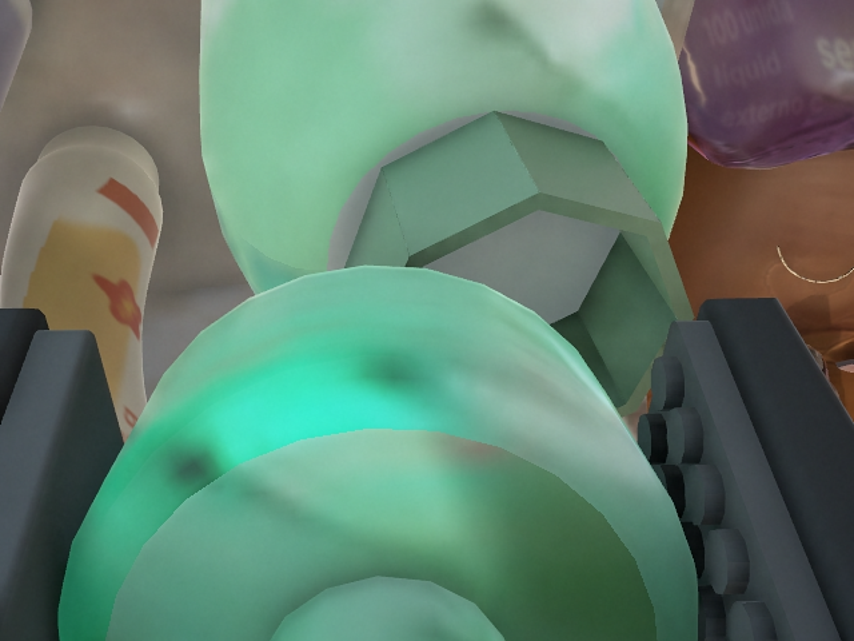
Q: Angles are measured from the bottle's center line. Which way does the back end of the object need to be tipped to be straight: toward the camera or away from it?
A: The back end needs to be tipped away from the camera.
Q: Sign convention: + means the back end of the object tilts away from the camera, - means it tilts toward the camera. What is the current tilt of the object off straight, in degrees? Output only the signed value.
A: -20
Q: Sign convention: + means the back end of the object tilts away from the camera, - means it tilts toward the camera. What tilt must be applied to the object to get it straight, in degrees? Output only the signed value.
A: +20
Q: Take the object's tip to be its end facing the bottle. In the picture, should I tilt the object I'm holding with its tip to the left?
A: Yes
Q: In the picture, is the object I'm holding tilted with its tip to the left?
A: No
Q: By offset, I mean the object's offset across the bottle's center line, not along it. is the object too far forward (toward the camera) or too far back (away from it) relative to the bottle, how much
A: too far forward, 4.4 mm
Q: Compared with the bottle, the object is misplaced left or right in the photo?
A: Left
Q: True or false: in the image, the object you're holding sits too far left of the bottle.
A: True
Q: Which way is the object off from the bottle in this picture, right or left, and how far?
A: Left, 14.6 mm
